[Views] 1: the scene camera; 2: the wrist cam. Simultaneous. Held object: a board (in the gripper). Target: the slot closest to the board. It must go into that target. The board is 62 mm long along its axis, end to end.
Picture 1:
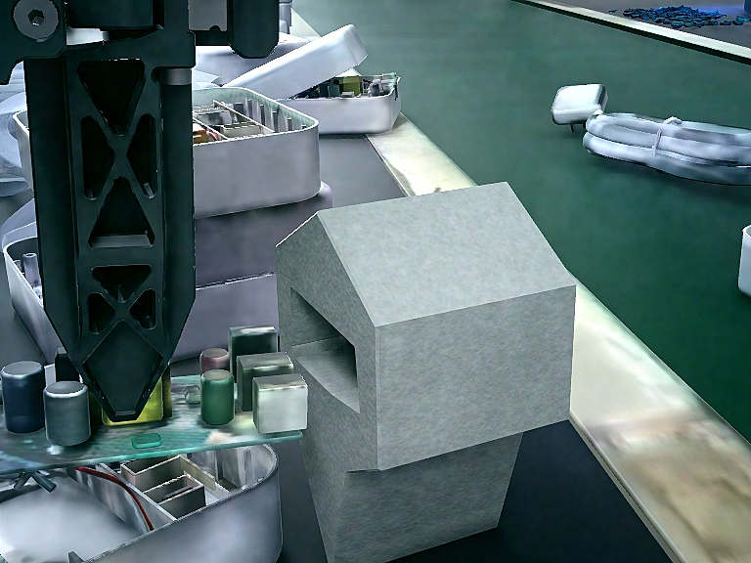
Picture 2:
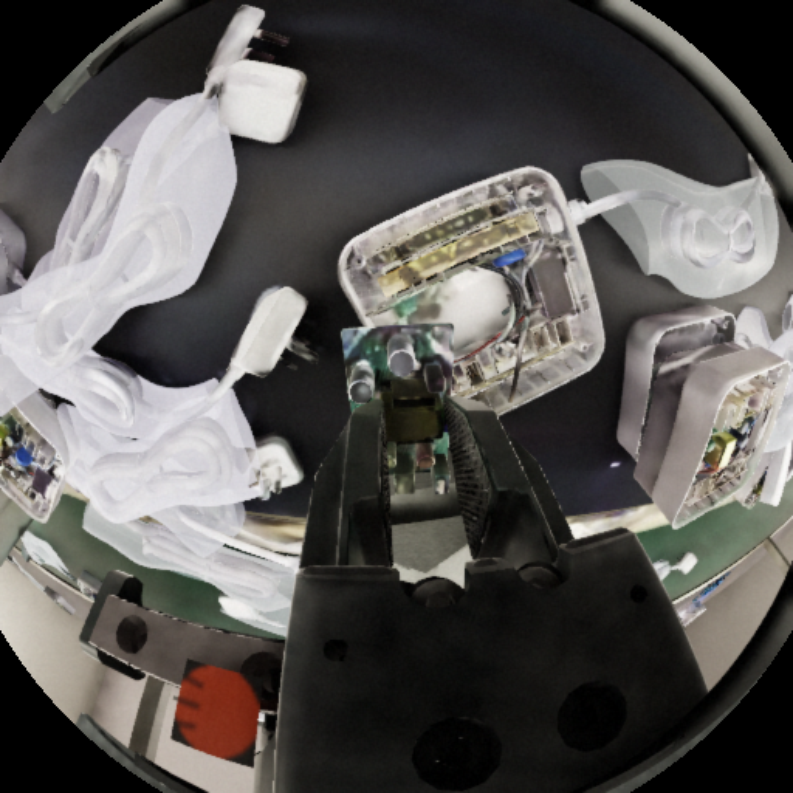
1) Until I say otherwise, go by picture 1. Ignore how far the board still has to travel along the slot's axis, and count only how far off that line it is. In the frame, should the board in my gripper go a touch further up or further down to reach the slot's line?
up
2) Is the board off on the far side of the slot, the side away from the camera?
No
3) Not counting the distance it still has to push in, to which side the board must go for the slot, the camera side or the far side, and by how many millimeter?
To the far side, 1.4 mm.
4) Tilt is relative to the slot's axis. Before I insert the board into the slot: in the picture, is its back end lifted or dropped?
Lifted
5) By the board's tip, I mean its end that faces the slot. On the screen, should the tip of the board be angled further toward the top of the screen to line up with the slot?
Yes
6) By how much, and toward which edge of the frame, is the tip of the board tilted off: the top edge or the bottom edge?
6.9° toward the bottom edge
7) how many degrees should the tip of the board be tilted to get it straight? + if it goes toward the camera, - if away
-6.3°
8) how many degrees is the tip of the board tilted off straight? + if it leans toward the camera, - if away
+6.3°
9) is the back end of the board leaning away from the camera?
yes
